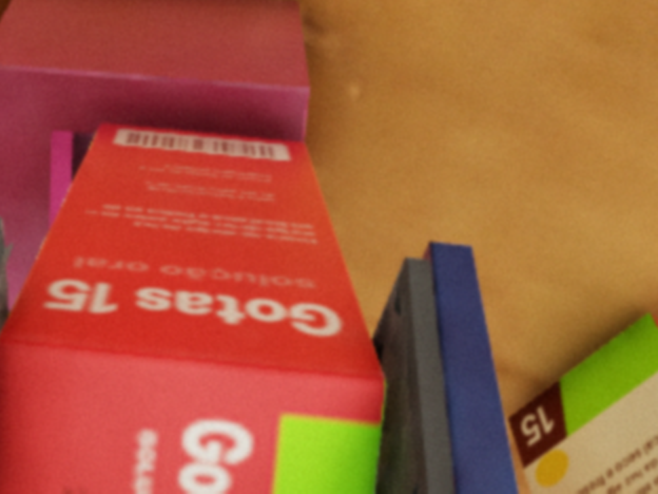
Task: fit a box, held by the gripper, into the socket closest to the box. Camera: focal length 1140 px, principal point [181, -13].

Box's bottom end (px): [191, 251]
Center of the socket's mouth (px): [148, 244]
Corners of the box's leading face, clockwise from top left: [99, 121], [306, 141], [281, 378], [79, 358]
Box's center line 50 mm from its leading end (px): [182, 388]
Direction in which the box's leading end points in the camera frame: [0.03, -0.09, 1.00]
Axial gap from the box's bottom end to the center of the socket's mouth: 7.4 mm
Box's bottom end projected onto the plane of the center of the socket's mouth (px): [193, 227]
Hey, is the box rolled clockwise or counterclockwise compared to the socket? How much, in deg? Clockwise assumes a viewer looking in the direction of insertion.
Clockwise, 1.3°
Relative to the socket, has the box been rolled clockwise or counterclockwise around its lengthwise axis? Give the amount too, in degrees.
Clockwise, 1.3°
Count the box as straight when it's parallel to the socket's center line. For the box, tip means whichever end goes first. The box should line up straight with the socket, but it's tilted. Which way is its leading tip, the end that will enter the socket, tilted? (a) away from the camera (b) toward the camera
a
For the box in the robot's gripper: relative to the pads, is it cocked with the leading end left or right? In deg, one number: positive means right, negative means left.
1.9
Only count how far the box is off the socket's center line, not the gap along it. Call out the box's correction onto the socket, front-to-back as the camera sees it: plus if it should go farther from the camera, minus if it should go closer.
+4.4 mm
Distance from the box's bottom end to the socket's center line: 8.4 mm
